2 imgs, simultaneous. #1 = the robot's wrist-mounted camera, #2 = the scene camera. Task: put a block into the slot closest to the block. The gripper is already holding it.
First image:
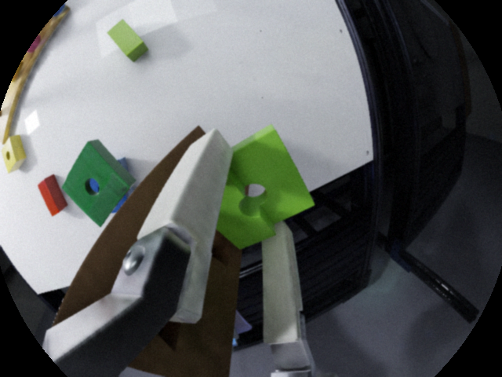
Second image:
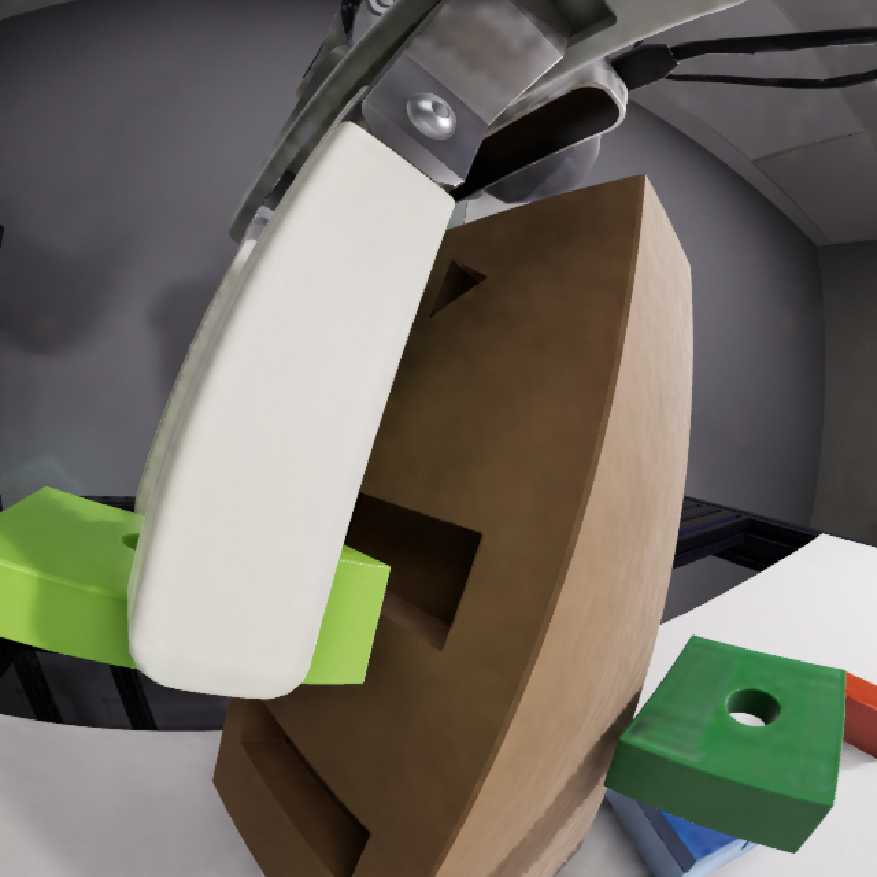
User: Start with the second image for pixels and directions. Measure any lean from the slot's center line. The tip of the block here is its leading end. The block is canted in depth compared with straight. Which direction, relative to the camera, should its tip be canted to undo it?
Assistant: Away from the camera

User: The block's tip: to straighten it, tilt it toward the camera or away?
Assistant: Away, by 5°.

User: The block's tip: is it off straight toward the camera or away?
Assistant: Toward, by 5°.

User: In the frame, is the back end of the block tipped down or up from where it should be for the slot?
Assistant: down

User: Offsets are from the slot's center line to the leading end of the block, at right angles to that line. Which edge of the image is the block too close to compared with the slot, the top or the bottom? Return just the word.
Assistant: bottom

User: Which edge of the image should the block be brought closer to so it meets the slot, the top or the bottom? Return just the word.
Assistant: top

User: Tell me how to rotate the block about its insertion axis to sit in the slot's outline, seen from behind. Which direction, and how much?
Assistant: Clockwise, 3 degrees

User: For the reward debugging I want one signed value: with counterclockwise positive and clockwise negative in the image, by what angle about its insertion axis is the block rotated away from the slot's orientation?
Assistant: 3°

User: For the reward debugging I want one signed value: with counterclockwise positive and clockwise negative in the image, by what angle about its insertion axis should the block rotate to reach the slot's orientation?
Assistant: -3°

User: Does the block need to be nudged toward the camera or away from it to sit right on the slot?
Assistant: Toward it
